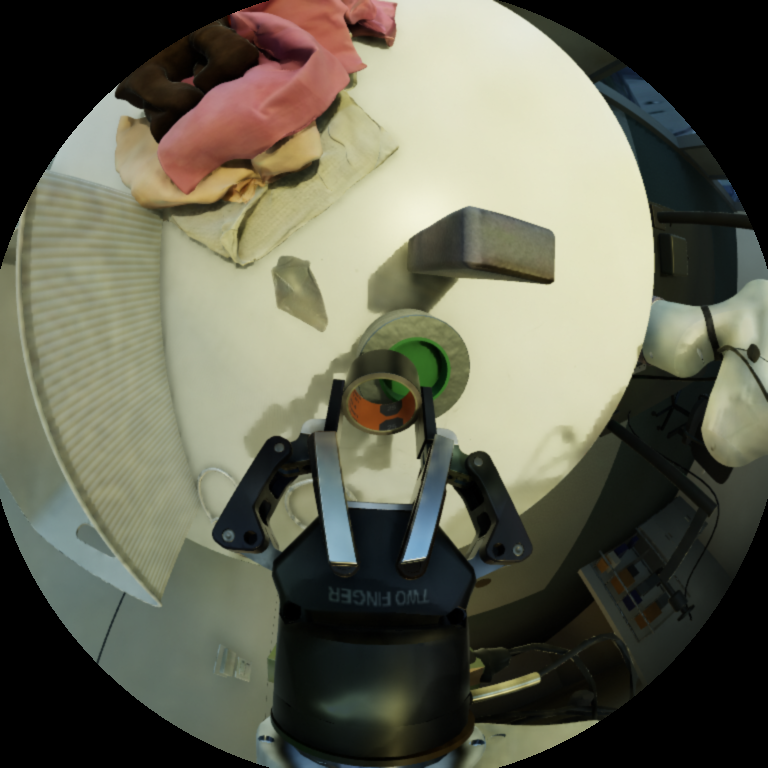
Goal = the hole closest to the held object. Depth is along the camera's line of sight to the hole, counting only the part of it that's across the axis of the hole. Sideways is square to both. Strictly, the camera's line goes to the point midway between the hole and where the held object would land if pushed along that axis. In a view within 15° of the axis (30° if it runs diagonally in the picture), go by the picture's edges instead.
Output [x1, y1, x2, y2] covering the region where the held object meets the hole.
[240, 230, 500, 490]
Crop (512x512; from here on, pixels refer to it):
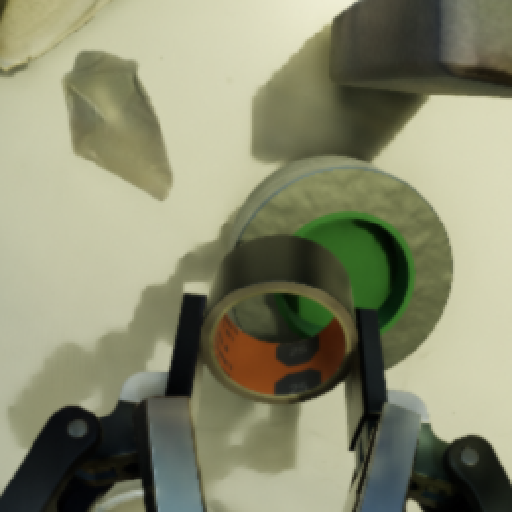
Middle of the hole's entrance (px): (345,282)
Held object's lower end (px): (280,297)
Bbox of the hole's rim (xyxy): [279, 217, 408, 342]
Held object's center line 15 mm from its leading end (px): (280,326)
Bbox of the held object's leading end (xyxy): [210, 234, 352, 351]
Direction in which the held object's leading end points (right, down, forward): [0.01, -0.58, 0.81]
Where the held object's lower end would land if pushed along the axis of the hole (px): (273,268)
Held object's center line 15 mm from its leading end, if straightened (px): (285,315)
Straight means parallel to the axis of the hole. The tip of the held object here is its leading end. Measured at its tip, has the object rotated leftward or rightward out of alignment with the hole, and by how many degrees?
Rightward, 11°
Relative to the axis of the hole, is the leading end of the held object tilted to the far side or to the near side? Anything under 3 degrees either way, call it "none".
Near side
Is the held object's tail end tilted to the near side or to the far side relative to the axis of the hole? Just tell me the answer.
Far side
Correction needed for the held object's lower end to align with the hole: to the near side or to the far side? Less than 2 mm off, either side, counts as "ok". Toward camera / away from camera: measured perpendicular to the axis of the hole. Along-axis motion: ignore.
Far side
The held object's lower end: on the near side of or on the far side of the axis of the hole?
Near side
